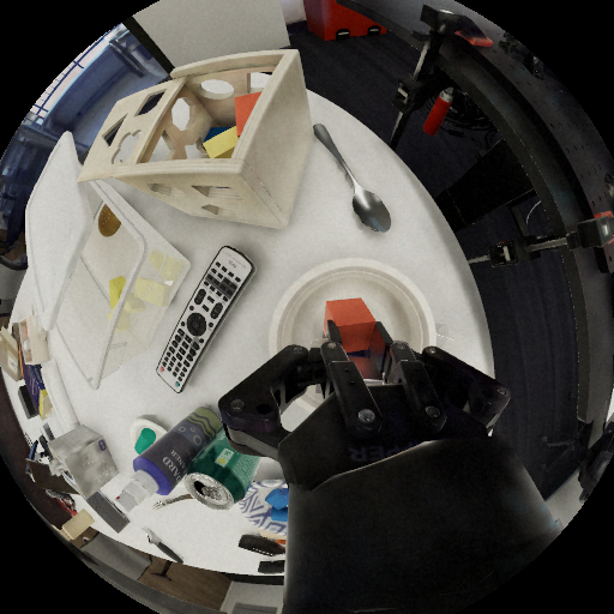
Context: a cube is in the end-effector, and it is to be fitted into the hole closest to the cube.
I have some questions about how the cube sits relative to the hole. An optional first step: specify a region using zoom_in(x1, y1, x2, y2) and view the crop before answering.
zoom_in(290, 270, 410, 390)
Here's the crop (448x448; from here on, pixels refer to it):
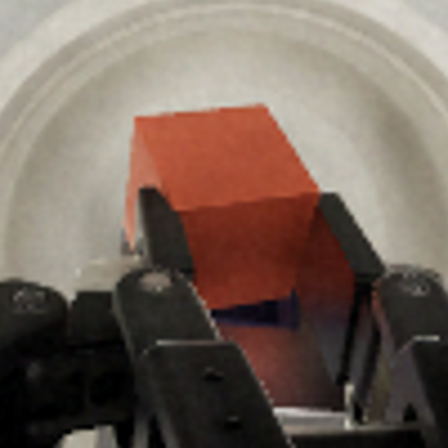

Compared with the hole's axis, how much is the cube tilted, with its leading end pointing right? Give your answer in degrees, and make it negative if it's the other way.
-1

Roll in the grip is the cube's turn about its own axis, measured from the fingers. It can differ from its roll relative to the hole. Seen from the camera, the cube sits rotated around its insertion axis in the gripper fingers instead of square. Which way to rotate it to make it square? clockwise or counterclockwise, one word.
clockwise

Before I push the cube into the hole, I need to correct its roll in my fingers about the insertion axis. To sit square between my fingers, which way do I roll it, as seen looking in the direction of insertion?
Clockwise

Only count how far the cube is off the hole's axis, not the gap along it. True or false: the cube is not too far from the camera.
True

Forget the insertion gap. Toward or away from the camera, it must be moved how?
Away from the camera

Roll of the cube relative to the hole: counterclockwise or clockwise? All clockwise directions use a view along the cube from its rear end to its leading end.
counterclockwise

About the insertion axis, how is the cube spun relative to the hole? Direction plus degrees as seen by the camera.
CCW 20°

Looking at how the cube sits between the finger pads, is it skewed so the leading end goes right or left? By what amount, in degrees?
0°

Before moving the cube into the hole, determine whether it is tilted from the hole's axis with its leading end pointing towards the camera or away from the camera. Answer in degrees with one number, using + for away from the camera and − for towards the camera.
2

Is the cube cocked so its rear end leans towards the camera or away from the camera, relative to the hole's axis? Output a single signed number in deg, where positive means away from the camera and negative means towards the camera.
-2
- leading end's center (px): [204, 259]
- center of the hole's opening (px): [221, 269]
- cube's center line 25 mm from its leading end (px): [220, 167]
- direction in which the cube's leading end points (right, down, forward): [-0.02, 0.81, 0.59]
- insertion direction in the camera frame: [-0.01, 0.83, 0.56]
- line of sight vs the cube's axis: 47°
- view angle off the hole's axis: 48°
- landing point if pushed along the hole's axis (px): [202, 274]
